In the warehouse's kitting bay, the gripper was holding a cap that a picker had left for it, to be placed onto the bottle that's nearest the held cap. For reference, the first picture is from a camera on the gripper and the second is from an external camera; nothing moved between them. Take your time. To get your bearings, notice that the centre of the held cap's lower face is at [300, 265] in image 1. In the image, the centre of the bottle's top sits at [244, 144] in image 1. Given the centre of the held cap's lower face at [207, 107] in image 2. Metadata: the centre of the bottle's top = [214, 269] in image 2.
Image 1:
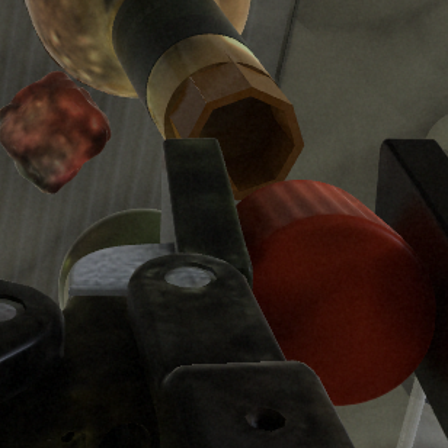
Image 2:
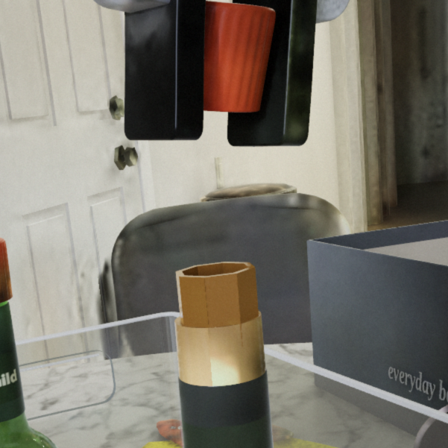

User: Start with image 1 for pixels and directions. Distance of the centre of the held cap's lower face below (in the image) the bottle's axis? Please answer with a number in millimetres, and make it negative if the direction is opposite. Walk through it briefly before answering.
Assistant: Leading end at [300, 265], bottle at [244, 144]
Gap along the axis ≈ 36.2 mm
Pushed straight on, it lands at [229, 151]
Its miss has a component of 5.9 px down in the image
Scale that way ≈ 5.99 px/mm
Offset = 5.9 / 5.99 = 1.0 mm
Answer: +1.0
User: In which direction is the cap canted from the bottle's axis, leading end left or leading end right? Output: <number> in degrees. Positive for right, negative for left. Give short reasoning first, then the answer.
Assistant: Leading end at [300, 265]
20 mm back along its center line: [336, 324]
If it were straight, that would be at [354, 351]
The difference has a component of 19.0 px left
At about 8.66 px/mm, that's 19.0 / 8.66 = 2.2 mm
Its back end leans asin(2.2 / 20) = 6° that way, so its leading end points right
Answer: +6
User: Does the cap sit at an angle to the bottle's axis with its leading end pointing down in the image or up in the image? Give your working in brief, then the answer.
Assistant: Leading end at [300, 265]
20 mm back along its center line: [336, 324]
If it were straight, that would be at [354, 351]
The difference has a component of 26.4 px up in the image
At about 7.86 px/mm, that's 26.4 / 7.86 = 3.4 mm
Its back end leans asin(3.4 / 20) = 10° that way, so its leading end points down in the image
Answer: down
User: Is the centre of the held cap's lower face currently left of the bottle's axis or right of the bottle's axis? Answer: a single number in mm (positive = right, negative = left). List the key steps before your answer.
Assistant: Leading end at [300, 265], bottle at [244, 144]
Gap along the axis ≈ 36.2 mm
Pushed straight on, it lands at [229, 151]
Its miss has a component of 15.2 px left
Scale that way ≈ 6.36 px/mm
Offset = 15.2 / 6.36 = 2.4 mm
Answer: -2.4
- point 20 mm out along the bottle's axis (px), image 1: [282, 201]
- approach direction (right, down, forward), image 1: [-0.12, -0.29, 0.95]
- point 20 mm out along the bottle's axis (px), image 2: [207, 182]
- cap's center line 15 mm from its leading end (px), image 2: [214, 35]
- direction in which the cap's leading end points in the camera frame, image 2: [-0.06, 0.93, 0.37]
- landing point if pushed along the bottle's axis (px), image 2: [220, 267]
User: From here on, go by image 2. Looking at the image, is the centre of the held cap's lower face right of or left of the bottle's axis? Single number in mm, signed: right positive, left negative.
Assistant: +1.4
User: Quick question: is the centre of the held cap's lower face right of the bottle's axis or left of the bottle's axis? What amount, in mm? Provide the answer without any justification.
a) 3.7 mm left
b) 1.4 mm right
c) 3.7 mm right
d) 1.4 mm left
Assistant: b
